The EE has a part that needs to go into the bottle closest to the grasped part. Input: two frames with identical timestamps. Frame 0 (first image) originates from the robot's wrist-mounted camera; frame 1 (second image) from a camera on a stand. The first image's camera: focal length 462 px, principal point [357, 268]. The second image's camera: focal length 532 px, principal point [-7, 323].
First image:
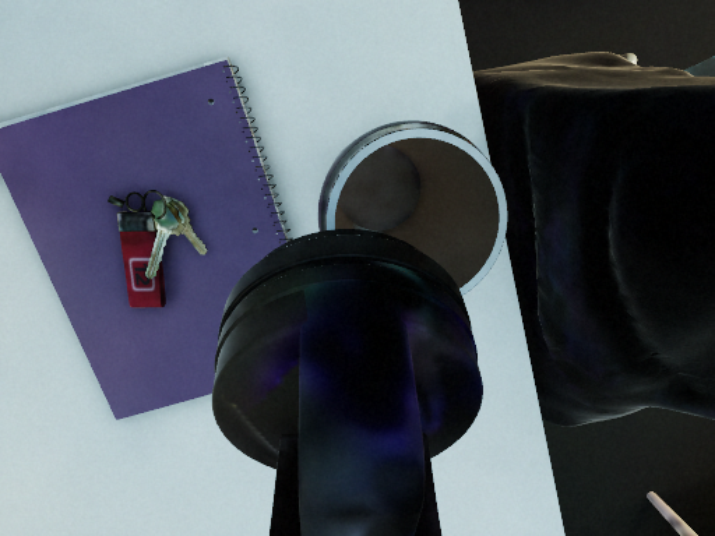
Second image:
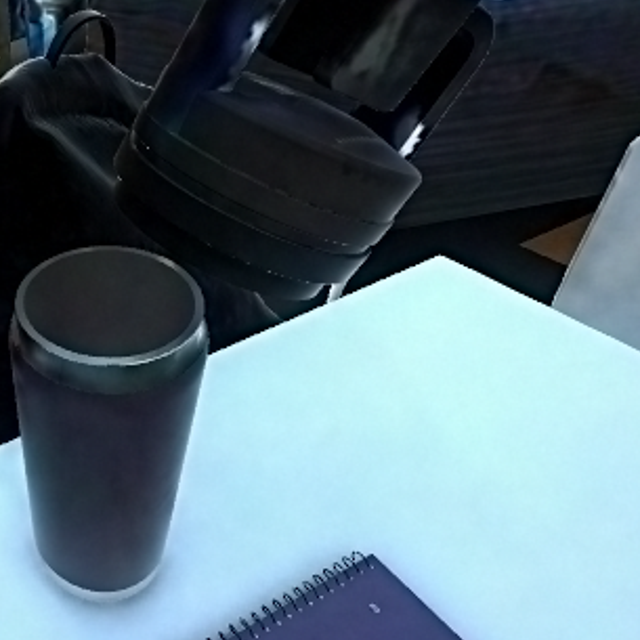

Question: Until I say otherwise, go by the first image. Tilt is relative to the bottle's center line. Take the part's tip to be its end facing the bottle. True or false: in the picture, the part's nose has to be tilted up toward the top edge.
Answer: False
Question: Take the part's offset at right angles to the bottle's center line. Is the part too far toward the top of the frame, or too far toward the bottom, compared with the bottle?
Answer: Too far toward the bottom
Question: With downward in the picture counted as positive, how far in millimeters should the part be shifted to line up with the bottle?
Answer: -24 mm
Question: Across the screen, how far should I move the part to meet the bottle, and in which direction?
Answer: 31 mm to the right
